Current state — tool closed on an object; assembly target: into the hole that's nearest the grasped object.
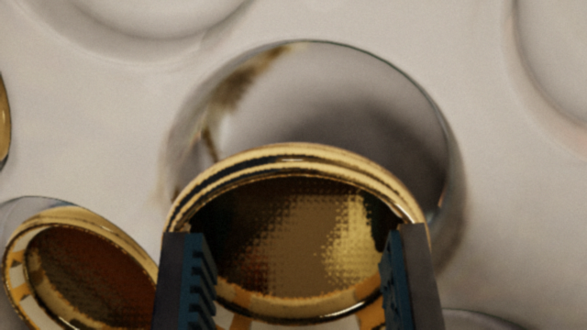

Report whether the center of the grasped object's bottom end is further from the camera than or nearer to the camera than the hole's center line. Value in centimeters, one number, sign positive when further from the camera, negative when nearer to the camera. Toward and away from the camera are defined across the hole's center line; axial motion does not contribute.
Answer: 0.83
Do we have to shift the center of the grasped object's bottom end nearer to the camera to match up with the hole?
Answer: yes
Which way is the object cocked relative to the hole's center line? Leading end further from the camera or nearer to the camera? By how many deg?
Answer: nearer, 5.4°
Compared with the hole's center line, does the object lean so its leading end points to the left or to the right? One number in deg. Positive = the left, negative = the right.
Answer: 15.1
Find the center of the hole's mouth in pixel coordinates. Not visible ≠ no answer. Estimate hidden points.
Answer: [308, 193]
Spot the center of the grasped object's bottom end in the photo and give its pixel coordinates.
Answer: [295, 243]
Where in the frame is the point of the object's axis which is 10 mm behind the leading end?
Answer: [296, 272]
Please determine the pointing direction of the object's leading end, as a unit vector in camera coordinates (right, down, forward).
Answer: [-0.01, -0.59, 0.81]
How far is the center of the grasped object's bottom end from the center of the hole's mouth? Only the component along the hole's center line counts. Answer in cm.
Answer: 1.23 cm
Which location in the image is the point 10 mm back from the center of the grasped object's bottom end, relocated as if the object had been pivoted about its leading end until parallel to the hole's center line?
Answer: [286, 266]
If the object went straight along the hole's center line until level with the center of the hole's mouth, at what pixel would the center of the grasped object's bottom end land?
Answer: [305, 218]
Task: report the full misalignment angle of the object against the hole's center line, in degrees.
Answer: 16.0°
